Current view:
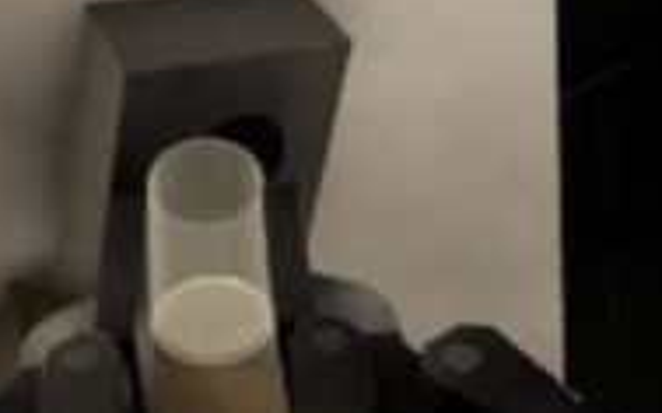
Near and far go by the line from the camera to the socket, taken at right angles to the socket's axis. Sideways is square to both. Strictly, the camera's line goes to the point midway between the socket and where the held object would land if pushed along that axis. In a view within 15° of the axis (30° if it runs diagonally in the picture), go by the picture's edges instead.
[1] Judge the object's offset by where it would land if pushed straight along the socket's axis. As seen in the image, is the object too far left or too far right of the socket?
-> Too far left
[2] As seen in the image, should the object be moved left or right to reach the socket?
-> Right
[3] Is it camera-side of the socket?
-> Yes.
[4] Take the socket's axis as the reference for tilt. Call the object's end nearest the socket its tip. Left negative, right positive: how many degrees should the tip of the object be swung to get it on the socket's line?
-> -20°
